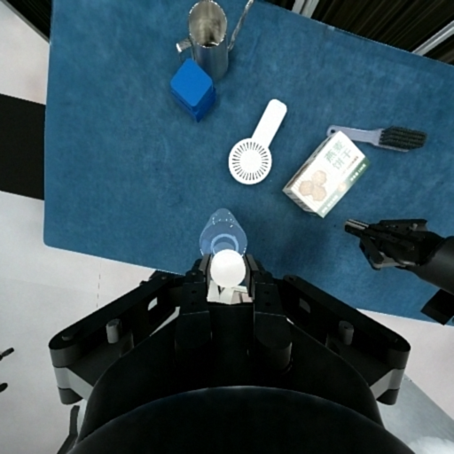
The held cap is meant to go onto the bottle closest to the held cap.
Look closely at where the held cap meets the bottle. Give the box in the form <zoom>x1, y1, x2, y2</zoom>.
<zoom>180, 210, 280, 310</zoom>
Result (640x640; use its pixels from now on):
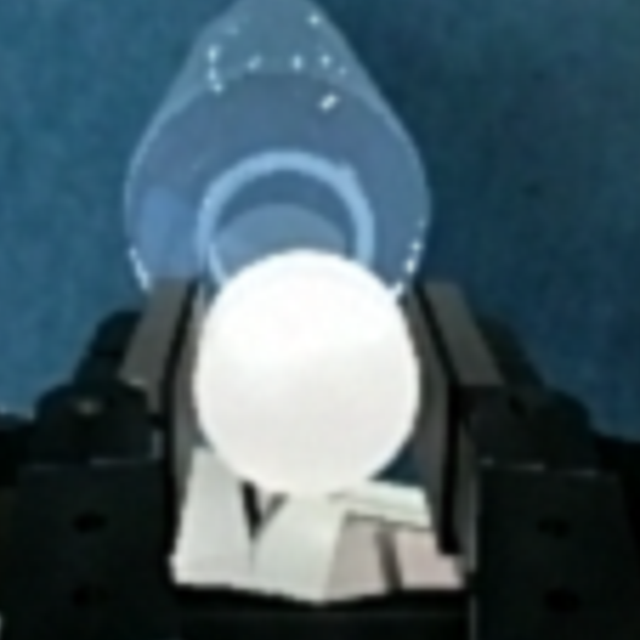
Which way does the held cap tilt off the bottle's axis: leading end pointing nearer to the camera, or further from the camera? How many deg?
6° further
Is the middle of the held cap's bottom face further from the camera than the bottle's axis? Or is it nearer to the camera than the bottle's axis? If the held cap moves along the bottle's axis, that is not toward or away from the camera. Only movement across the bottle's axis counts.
further
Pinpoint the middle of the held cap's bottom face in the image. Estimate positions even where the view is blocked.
(304, 355)
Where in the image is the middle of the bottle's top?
(285, 241)
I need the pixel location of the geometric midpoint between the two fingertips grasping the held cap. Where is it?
(305, 359)
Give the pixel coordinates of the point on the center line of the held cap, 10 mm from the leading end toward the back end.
(306, 378)
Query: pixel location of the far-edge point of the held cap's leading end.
(311, 457)
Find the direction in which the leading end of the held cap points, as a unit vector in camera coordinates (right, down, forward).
[-0.02, -0.09, 1.00]
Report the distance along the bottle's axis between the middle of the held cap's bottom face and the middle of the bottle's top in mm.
Unclear at this size: probably 24 to 43 mm. A closer look would settle it.
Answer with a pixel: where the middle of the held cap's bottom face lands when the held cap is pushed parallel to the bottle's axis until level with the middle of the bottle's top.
(299, 289)
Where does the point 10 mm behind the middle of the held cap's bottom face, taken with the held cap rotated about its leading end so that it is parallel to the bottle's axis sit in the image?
(307, 385)
